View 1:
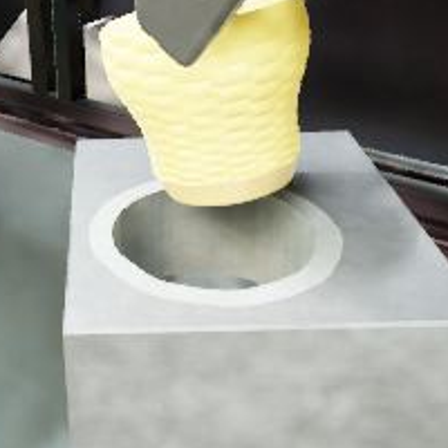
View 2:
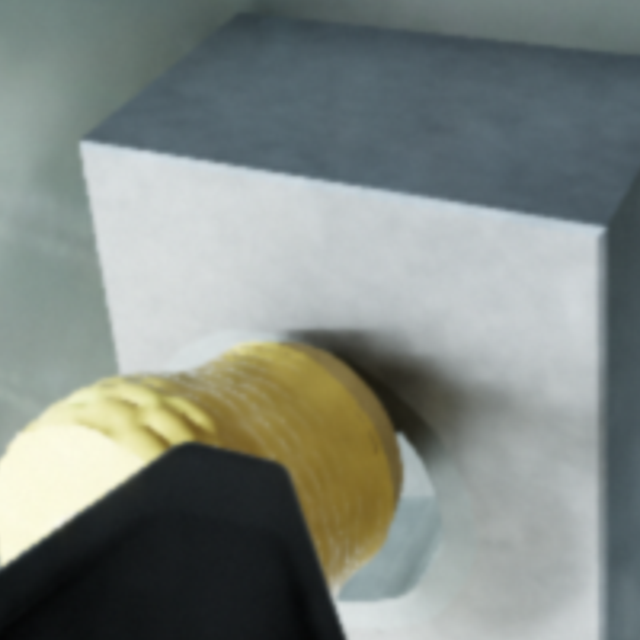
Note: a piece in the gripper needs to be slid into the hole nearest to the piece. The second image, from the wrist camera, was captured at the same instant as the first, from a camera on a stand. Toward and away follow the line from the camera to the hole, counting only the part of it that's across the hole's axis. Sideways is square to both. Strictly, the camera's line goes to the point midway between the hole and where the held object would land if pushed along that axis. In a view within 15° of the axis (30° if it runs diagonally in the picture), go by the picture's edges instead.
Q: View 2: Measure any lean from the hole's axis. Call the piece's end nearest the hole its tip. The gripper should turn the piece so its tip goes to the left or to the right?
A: So the tip goes to the left.
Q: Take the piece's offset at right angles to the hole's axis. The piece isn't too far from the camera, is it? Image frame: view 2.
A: No, it isn't.
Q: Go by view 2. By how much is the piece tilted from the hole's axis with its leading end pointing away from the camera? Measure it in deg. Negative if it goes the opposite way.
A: 1
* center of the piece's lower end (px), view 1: (230, 181)
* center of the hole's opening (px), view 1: (211, 231)
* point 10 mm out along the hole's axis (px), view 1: (213, 183)
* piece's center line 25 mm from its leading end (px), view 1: (207, 60)
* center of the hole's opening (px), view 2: (303, 484)
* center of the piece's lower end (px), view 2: (318, 437)
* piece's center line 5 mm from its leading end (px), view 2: (292, 456)
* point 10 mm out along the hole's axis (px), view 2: (267, 536)
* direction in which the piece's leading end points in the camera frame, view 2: [0.64, -0.28, 0.71]
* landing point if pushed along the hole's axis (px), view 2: (332, 417)
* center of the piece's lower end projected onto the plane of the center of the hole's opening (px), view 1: (229, 199)
